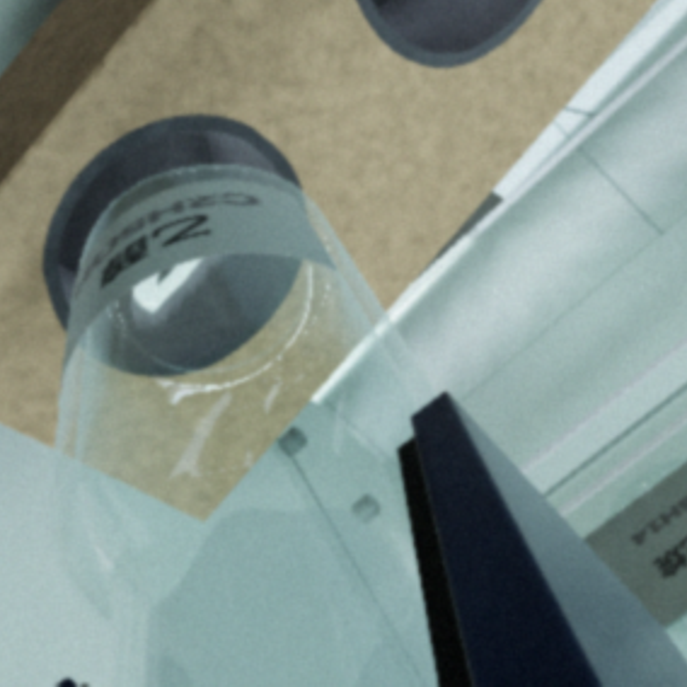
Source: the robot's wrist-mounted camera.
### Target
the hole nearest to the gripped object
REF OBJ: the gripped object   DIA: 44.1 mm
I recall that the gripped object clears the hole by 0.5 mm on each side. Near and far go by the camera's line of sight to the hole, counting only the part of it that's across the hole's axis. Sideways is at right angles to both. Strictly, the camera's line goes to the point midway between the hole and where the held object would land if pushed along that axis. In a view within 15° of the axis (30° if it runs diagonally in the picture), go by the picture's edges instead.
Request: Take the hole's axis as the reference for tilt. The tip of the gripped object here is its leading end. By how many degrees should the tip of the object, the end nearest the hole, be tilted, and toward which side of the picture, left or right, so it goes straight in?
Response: 14° to the left
